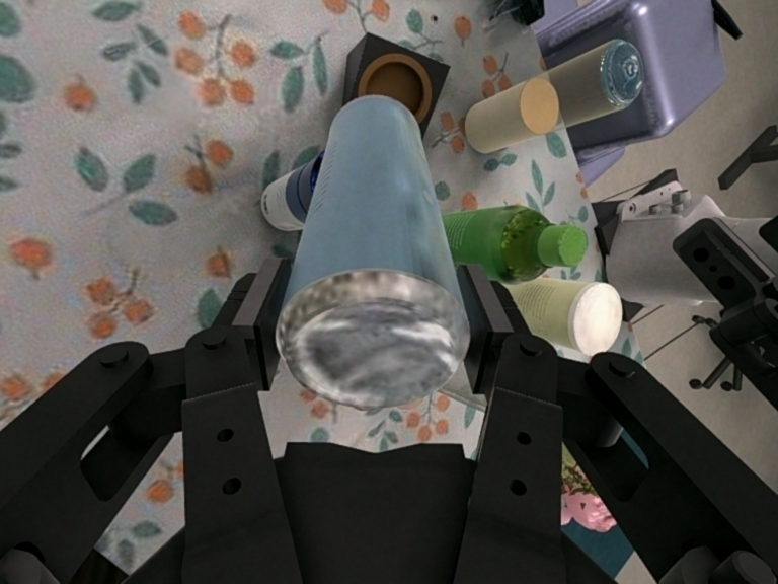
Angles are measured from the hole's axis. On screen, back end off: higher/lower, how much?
Lower, 8°
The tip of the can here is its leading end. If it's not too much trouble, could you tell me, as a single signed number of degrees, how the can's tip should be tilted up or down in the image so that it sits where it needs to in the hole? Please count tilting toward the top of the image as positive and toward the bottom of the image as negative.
-8°
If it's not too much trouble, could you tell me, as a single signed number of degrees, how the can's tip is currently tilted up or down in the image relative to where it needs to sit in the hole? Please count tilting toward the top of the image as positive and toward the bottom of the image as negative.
+8°
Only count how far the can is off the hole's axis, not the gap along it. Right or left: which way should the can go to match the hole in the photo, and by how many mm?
Right, 19 mm
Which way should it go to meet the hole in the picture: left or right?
Right
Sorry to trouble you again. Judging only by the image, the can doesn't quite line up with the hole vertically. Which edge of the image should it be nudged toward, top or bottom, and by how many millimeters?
Top, 3 mm
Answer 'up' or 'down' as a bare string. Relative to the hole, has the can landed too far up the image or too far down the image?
down
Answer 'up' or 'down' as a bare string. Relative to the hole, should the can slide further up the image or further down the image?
up
